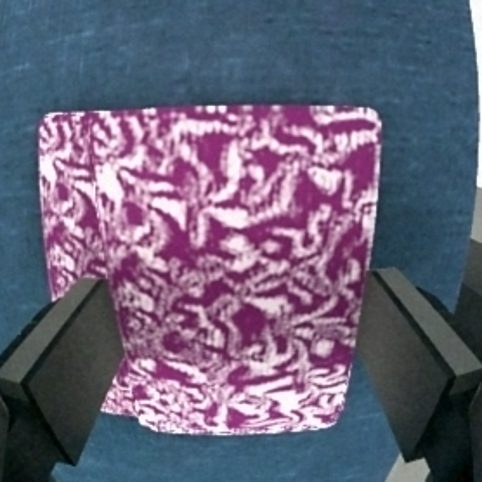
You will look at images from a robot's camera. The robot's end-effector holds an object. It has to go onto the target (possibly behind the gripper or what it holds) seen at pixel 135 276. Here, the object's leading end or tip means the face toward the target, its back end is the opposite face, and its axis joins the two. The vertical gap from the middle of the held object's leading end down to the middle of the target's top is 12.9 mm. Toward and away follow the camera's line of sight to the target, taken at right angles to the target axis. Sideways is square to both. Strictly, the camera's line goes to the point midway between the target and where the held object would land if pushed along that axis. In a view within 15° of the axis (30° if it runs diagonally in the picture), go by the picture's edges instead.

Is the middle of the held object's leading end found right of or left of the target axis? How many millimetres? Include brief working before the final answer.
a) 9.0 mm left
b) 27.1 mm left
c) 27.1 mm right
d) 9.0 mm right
Leading end at (238, 309), target at (135, 276)
Gap along the axis ≈ 12.9 mm
Pushed straight on, it lands at (238, 286)
Its miss has a component of 101.0 px right
Scale that way ≈ 3.73 px/mm
Offset = 101.0 / 3.73 = 27.1 mm
So: c
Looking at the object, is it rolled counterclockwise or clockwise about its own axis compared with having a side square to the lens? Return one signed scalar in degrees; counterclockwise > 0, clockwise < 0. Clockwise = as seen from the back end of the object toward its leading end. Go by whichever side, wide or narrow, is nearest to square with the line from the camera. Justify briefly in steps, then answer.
Across its leading end, its midline runs from (111, 307) to (365, 301)
Square to the camera, that would run from (111, 306) to (365, 301)
So it's rolled about 0°
So: 0
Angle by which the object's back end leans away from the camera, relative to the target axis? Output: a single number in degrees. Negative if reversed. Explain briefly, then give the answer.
If it were straight, the object would be seen about 29° from end-on
It's seen about 34° from end-on
Its back end leans 34 - 29 = 5° farther from the camera, so its leading end points closer to the camera
So: +5
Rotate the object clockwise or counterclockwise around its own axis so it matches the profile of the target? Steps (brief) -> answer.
Across its leading end, its midline runs from (111, 307) to (365, 301)
Matched to the target, that would run from (110, 299) to (363, 308)
So it's rolled about 4° counterclockwise
So: Clockwise
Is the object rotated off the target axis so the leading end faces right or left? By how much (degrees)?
2 deg left
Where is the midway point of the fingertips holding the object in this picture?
(238, 321)
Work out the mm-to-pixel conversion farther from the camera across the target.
3.2
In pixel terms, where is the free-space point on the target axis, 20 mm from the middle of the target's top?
(110, 309)
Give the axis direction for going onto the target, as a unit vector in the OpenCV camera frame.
[0.02, -0.15, 0.99]
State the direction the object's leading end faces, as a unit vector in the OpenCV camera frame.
[0.02, -0.24, 0.97]
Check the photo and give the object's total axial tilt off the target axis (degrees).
5
